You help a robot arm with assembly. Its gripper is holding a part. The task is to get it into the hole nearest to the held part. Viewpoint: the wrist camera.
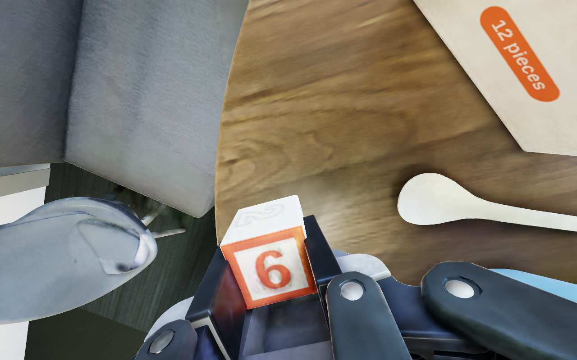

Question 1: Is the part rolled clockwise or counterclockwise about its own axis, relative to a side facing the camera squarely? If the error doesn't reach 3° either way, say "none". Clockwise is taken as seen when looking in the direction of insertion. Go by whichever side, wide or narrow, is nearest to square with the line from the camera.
clockwise
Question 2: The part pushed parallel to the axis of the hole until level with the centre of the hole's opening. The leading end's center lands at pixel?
x=286, y=283
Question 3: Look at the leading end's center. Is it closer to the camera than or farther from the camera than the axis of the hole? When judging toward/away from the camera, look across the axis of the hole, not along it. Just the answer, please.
farther
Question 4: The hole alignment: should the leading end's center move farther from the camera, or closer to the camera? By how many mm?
11.6 mm closer
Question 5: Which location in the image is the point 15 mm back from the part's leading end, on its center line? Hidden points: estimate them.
x=274, y=245
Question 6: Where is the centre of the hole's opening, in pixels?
x=293, y=302
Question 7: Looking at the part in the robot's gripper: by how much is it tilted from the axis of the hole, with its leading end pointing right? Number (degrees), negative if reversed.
0.7
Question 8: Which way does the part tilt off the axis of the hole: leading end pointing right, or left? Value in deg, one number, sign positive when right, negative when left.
0.7
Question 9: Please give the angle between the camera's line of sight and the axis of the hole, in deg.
47.1
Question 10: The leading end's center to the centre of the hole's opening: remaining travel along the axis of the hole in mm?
5.3 mm
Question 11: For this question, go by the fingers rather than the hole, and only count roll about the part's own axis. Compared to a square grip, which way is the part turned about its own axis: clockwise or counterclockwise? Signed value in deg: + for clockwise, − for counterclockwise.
2.7
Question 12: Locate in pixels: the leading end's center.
x=283, y=273
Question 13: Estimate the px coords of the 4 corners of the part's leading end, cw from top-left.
x=256, y=259, x=311, y=245, x=322, y=293, x=245, y=311
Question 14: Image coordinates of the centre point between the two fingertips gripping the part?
x=274, y=246
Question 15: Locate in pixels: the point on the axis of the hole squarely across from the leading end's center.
x=289, y=291
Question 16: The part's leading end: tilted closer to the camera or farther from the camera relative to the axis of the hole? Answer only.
farther
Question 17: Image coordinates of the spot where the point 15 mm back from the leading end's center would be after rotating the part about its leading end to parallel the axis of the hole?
x=274, y=244
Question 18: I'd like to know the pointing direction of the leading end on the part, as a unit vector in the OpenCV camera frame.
[0.26, 0.93, 0.26]
